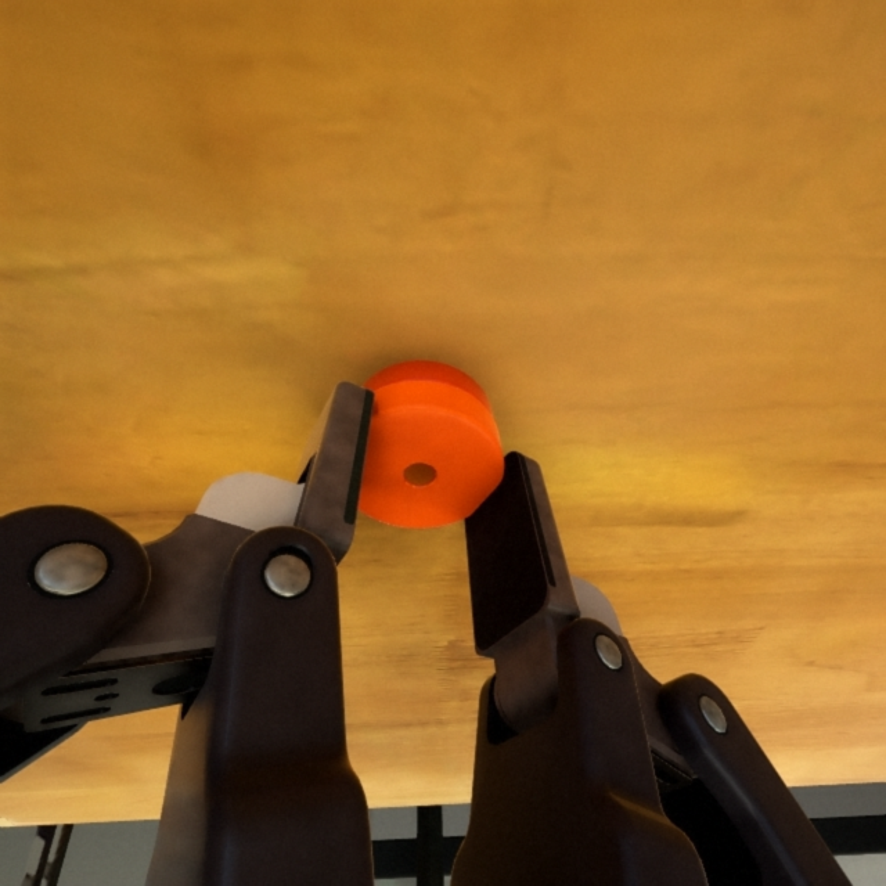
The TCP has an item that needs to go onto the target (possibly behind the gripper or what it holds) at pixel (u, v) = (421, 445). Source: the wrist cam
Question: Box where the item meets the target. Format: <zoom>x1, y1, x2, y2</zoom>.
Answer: <zoom>240, 310, 510, 580</zoom>
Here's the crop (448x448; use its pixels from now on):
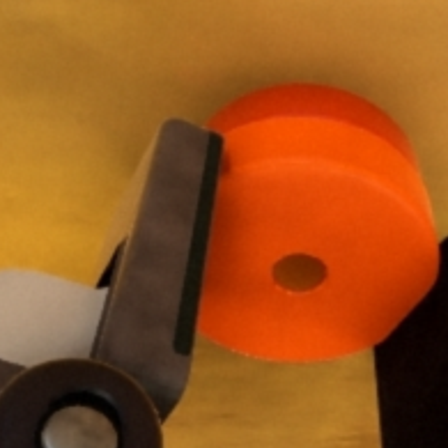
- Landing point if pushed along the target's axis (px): (299, 207)
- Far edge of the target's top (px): (301, 314)

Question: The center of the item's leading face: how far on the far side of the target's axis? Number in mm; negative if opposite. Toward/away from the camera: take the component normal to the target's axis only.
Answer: -3.2

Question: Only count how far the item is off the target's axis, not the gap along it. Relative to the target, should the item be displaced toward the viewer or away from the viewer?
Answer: Away from the viewer
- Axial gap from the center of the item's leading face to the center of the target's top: 4.3 mm
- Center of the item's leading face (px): (299, 225)
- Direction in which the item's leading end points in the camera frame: [-0.03, -0.65, 0.76]
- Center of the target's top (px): (302, 224)

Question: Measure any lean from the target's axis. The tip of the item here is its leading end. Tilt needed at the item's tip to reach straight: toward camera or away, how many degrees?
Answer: Away, 2.9°

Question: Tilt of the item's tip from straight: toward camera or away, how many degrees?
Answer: Toward, 2.9°
